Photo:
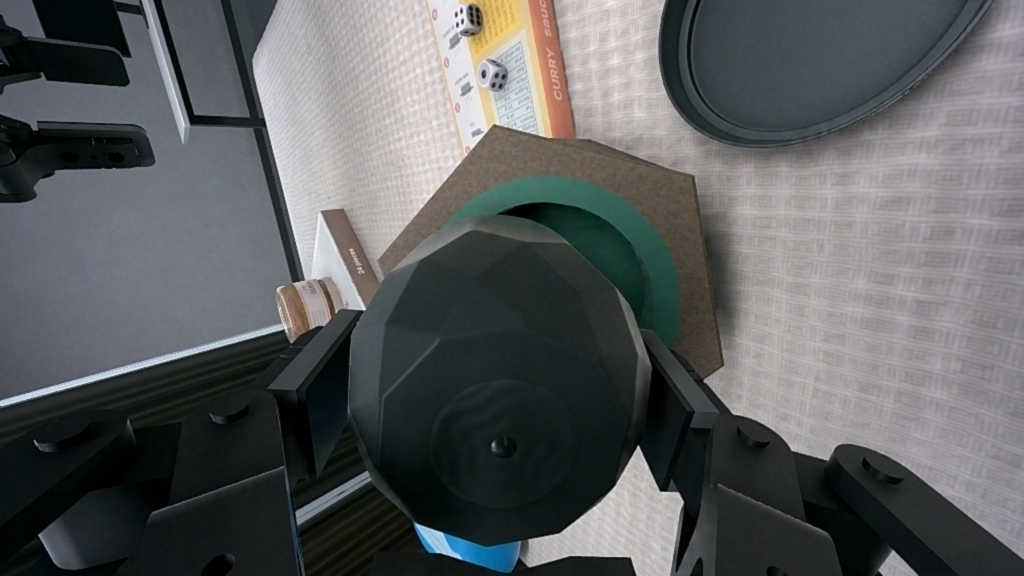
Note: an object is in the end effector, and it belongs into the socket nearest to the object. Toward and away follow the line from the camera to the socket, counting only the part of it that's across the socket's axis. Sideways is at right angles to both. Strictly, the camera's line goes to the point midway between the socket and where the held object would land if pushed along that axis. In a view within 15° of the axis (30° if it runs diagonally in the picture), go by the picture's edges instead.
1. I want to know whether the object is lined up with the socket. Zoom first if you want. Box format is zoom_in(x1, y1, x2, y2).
zoom_in(210, 56, 730, 576)
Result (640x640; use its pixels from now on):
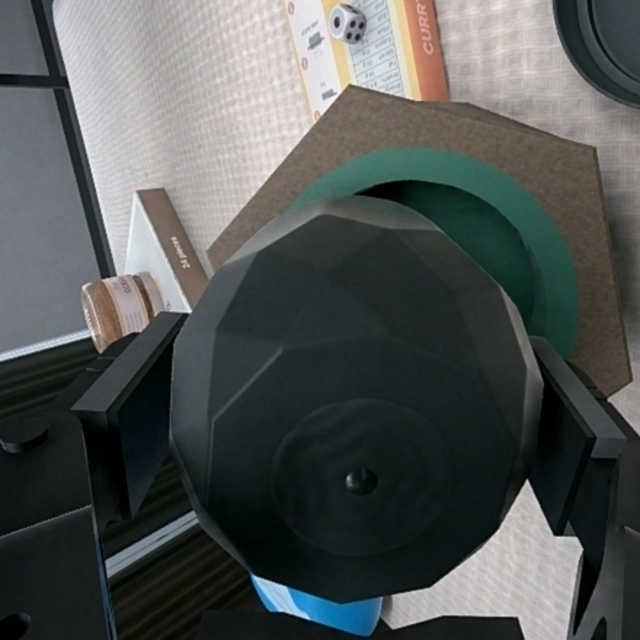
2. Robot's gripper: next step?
Tilt the object's rear end 12 deg to the left and 6 deg further from the camera, pivoting on its leading end. Move the object 13.6 mm to the right and 7.1 mm nearer to the camera. Then push it straight in.
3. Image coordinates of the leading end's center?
(352, 327)
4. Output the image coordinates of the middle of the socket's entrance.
(409, 313)
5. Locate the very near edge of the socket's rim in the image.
(467, 191)
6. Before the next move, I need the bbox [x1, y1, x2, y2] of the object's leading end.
[219, 194, 480, 441]
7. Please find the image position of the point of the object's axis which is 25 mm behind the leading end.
(354, 363)
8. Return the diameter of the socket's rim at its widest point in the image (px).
263
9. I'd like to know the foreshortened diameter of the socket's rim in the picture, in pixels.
247
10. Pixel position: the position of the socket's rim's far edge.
(360, 416)
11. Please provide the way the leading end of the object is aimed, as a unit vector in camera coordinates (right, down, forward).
[-0.06, -0.25, 0.97]
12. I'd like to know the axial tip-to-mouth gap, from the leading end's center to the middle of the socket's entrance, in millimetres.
11.0
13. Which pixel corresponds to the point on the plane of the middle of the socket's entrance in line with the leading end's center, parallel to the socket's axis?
(359, 315)
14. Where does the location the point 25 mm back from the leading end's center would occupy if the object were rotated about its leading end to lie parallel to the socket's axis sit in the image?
(329, 364)
